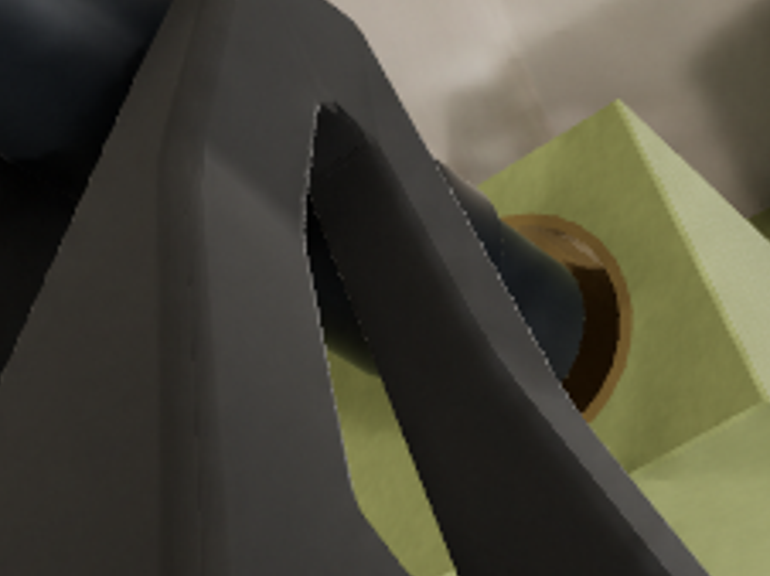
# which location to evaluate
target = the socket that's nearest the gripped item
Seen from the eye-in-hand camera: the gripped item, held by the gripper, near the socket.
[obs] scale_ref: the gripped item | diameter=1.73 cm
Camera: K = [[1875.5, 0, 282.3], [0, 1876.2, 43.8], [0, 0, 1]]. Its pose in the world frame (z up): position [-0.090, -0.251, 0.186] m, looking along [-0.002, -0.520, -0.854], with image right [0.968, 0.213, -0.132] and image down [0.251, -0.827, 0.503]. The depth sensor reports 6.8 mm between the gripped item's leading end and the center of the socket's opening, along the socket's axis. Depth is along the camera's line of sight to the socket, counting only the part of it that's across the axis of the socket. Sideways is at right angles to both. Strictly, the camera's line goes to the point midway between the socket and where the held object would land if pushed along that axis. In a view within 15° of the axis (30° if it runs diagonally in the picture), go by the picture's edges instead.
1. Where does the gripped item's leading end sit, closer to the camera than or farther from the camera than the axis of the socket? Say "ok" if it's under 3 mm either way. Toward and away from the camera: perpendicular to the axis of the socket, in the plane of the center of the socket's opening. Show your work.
Leading end at (509, 338), socket at (512, 334)
Gap along the axis ≈ 6.8 mm
Pushed straight in, it lands at (545, 362)
Its miss has a component of 42.5 px closer to the camera
Scale that way ≈ 9.95 px/mm
Offset = 42.5 / 9.95 = 4.3 mm
So: Closer

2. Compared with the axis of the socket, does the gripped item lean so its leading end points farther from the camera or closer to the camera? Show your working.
Leading end at (509, 338)
50 mm back along its center line: (76, 52)
If it were straight, that would be at (158, 109)
The difference has a component of 111.7 px farther from the camera
At about 10.4 px/mm, that's 111.7 / 10.4 = 10.7 mm
Its rear end leans asin(10.7 / 50) = 12° that way, so its leading end points closer to the camera
So: Closer

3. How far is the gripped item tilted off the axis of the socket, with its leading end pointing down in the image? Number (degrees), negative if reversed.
0

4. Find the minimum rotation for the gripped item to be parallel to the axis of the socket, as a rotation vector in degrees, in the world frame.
[4, 10, -7]

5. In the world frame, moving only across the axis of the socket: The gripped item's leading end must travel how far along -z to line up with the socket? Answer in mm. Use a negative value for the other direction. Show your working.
Move down in the image ≈ -0.4 mm, along [-0.32, -0.77, 0.55]
Move farther from the camera ≈ 4.3 mm, along [-0.71, -0.18, -0.68]
z: -0.4 × 0.55 + 4.3 × -0.68 = -3.1 mm
So: +3.1

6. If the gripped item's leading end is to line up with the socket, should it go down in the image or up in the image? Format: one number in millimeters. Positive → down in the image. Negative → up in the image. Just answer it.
-0.4

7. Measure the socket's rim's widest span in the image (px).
231 px

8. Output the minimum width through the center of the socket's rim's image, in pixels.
198 px

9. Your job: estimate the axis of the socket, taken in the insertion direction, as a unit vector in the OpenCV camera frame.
[0.54, 0.41, 0.73]

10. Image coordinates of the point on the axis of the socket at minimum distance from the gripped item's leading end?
(476, 311)

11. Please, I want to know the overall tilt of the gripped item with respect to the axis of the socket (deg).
12°
